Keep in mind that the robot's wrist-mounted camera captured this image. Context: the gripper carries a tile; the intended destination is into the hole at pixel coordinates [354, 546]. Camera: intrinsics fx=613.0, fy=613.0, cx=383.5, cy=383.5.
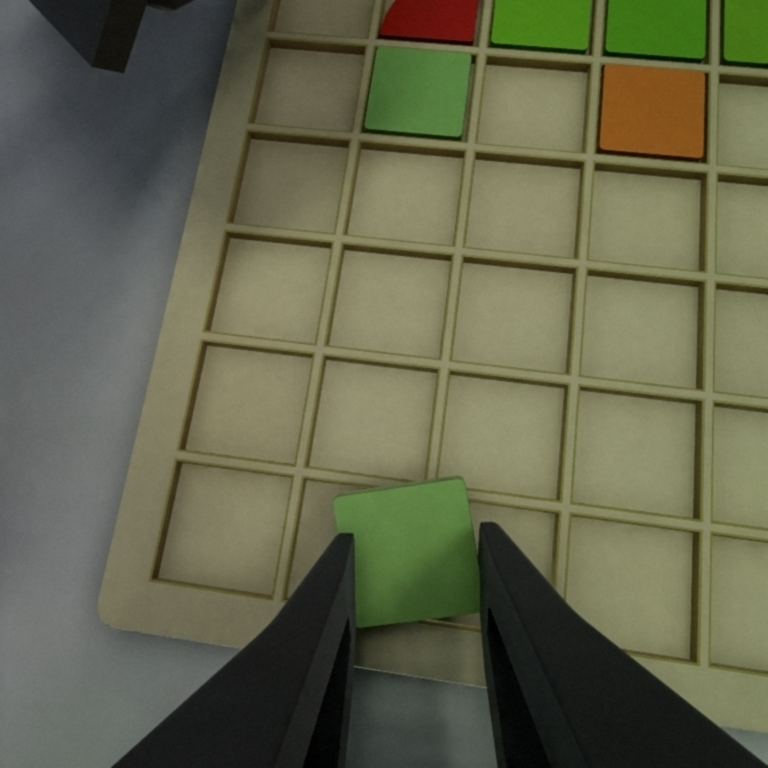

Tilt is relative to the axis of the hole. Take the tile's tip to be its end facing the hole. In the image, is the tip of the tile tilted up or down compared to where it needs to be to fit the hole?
up

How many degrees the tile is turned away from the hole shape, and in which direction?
16.3° counterclockwise

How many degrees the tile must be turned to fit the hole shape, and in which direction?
16.3° clockwise

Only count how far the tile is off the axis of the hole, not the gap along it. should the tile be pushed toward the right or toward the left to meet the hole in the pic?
toward the left

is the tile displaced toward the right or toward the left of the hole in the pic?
toward the right

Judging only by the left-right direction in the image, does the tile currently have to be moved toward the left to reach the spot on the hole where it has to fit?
Yes

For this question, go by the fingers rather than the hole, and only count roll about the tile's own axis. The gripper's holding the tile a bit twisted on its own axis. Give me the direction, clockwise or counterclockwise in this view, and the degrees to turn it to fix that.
Clockwise, 8.8°
